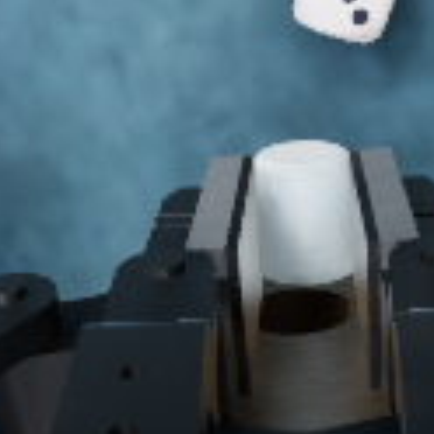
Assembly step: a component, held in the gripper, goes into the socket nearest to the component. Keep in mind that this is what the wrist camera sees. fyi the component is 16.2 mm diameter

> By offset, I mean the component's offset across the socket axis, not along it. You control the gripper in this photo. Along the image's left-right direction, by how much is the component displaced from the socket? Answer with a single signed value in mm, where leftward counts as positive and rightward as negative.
-2 mm

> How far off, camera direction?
2 mm too close to the camera.

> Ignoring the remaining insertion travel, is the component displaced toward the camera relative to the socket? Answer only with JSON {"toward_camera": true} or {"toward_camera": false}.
{"toward_camera": true}
